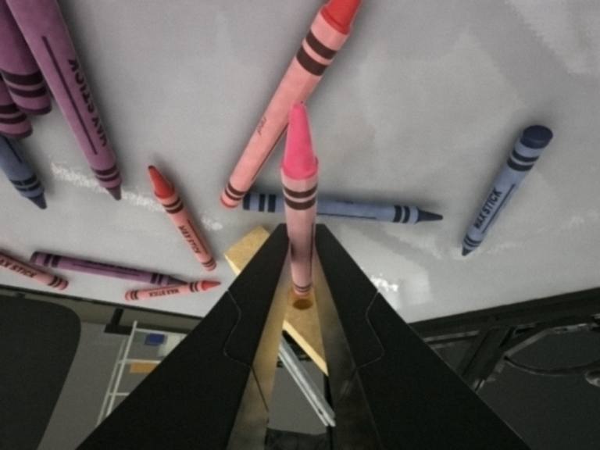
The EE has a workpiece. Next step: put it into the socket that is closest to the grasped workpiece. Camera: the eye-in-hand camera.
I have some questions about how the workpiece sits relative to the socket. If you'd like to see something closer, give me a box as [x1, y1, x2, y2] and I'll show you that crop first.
[250, 230, 350, 330]
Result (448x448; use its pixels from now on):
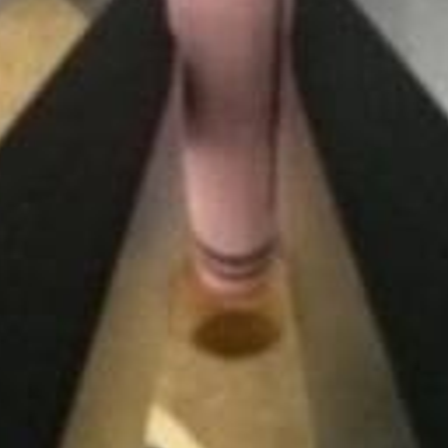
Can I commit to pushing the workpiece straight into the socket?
Not yet. Move the workpiece 3.0 mm towards the camera. Then push it straight in.
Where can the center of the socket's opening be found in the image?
x=233, y=296
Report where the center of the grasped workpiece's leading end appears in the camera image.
x=236, y=263
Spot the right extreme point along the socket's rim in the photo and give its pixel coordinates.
x=296, y=292
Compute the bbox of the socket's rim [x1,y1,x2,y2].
[172, 237, 295, 359]
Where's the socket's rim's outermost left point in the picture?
x=171, y=301
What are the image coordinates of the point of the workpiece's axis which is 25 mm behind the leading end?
x=234, y=163
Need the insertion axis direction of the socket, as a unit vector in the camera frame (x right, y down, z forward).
[0.03, 0.52, 0.85]
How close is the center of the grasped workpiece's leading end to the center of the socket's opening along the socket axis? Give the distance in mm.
1.2 mm
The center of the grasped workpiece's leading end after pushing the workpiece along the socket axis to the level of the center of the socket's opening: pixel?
x=236, y=267
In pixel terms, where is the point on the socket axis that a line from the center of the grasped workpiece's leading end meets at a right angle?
x=233, y=293
